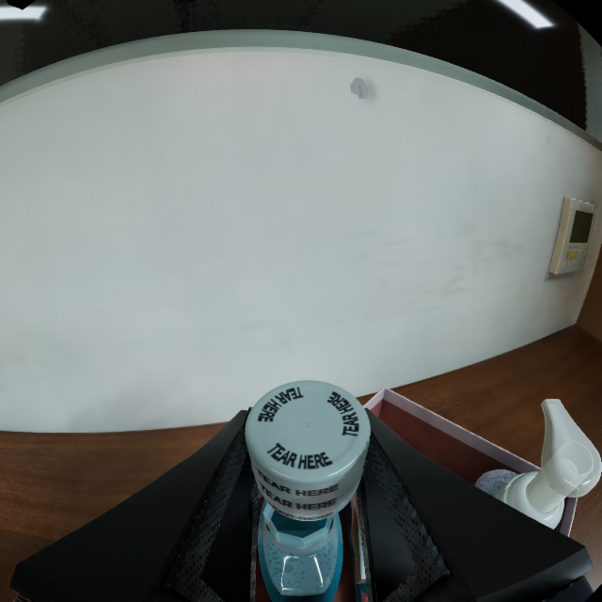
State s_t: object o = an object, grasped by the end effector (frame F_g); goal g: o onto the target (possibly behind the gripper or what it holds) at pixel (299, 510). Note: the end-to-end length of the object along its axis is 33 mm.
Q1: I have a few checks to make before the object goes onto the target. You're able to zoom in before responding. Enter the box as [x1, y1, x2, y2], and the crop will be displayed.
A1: [240, 380, 430, 570]
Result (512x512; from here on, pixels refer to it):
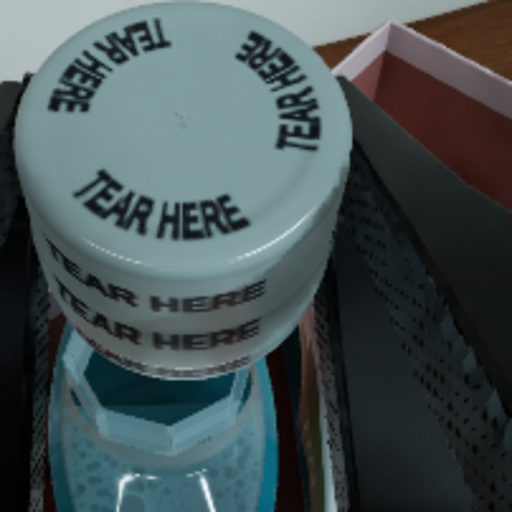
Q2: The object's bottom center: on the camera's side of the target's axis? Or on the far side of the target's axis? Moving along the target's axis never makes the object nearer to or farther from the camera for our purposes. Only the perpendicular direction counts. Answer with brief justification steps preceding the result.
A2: Bottom at [184, 261], target at [159, 350]
Gap along the axis ≈ 21.1 mm
Pushed straight on, it lands at [183, 330]
Its miss has a component of 19.5 px away from the camera
Scale that way ≈ 6.15 px/mm
Offset = 19.5 / 6.15 = 3.2 mm
So: far side
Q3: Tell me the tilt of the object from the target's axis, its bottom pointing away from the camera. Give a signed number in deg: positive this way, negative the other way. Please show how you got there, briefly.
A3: If it were straight, the object would be seen about 29° from end-on
It's seen about 24° from end-on
Its upper end leans 29 - 24 = 5° towards the camera, so its bottom points away from the camera
So: 5
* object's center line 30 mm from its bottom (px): [183, 133]
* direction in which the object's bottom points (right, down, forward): [0.02, 0.84, 0.55]
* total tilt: 6°
